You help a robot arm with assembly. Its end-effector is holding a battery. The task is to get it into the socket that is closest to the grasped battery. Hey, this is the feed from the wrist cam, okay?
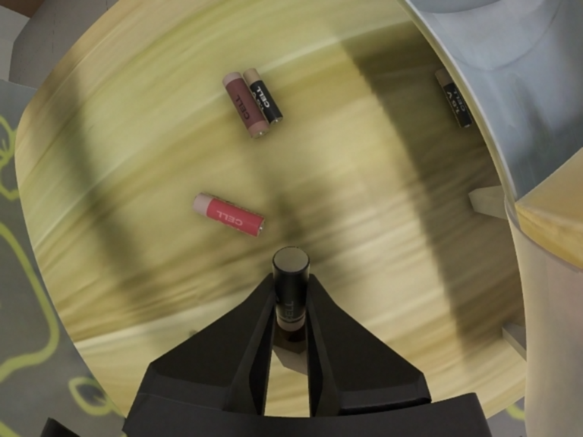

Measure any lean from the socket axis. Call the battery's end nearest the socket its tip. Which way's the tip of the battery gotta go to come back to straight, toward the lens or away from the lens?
Toward
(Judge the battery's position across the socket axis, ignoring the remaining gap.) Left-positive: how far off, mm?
2 mm
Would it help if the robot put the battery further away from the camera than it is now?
No
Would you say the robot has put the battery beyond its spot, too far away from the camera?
Yes
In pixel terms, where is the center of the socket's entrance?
(296, 325)
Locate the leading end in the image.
(290, 320)
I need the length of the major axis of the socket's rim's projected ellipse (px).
38
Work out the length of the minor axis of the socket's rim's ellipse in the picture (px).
31
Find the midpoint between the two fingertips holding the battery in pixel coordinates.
(291, 283)
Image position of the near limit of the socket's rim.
(302, 340)
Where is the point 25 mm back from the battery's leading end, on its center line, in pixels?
(291, 295)
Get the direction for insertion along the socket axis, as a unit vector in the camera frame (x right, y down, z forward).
[0.20, 0.80, 0.57]
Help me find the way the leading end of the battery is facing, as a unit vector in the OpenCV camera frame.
[0.00, 0.77, 0.64]
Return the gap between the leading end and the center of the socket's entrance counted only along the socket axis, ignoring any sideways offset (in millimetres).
1
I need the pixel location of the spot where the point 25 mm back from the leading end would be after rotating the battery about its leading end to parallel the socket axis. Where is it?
(280, 292)
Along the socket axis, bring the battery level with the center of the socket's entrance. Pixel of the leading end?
(291, 321)
